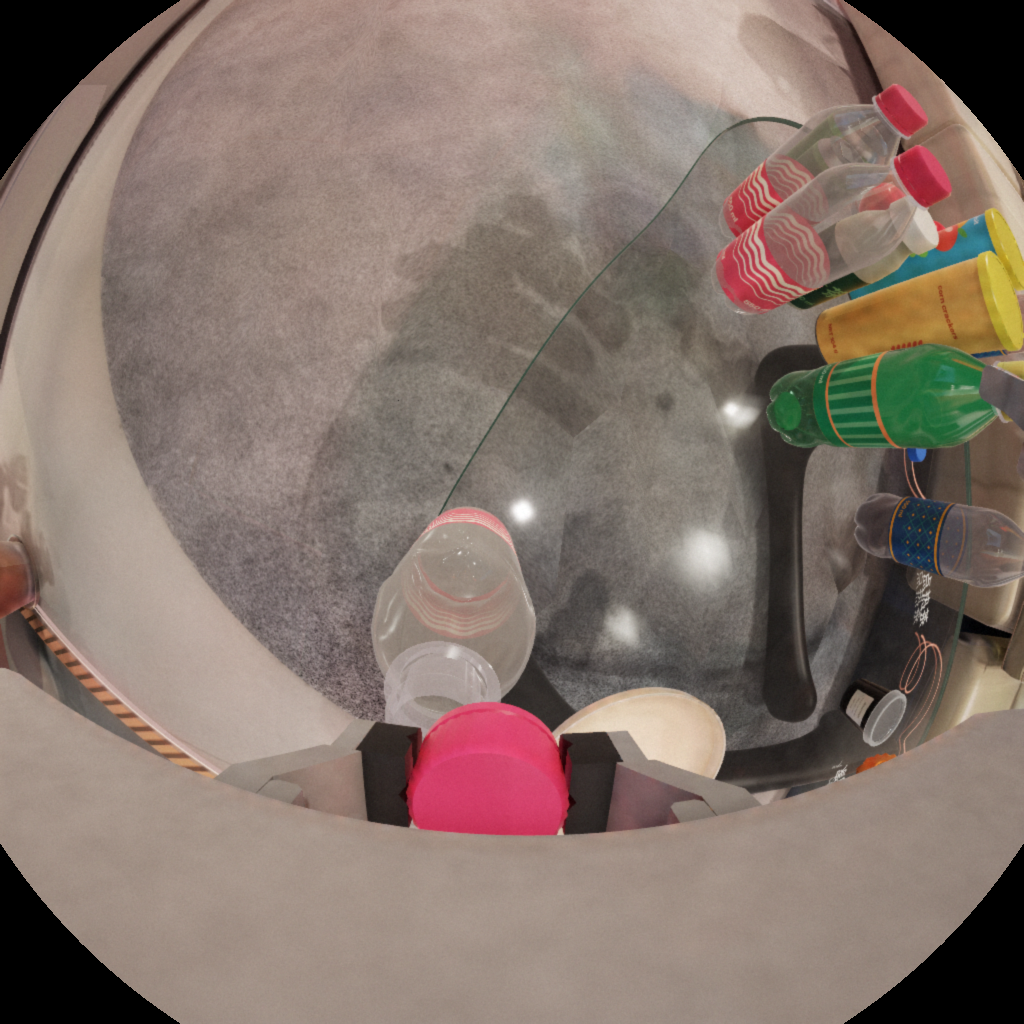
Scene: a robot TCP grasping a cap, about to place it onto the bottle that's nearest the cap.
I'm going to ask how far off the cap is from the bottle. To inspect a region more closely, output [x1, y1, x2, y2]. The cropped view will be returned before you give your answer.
[250, 634, 640, 1024]
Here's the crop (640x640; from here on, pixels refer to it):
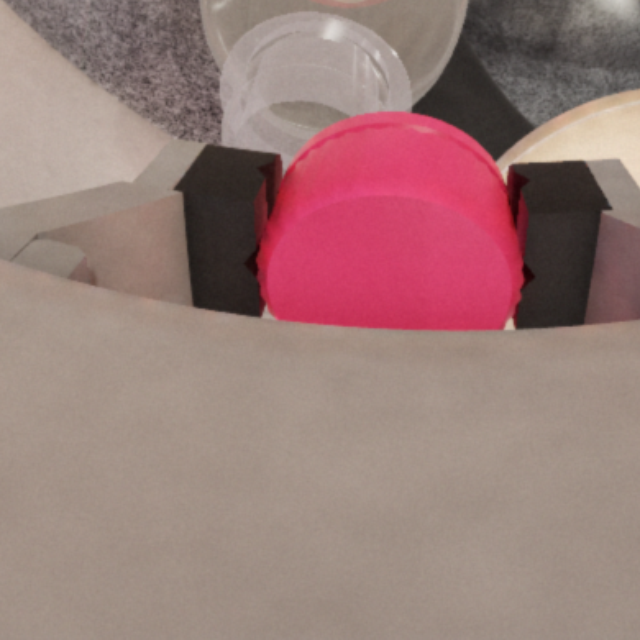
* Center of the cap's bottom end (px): (393, 212)
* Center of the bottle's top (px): (305, 160)
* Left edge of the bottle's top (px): (220, 149)
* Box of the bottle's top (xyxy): [220, 89, 390, 221]
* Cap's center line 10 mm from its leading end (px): (391, 251)
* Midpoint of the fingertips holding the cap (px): (393, 201)
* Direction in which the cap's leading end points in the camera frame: [-0.02, 0.07, 1.00]
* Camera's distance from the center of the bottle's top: 10.7 cm
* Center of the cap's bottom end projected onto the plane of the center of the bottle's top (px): (392, 165)
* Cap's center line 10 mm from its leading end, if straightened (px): (395, 262)
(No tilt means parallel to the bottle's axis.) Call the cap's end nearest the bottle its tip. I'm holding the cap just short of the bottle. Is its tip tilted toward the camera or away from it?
Away from the camera.
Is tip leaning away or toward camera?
away
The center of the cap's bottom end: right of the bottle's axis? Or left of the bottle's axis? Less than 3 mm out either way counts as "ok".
Right
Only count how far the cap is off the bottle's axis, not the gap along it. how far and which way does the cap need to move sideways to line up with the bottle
13 mm left
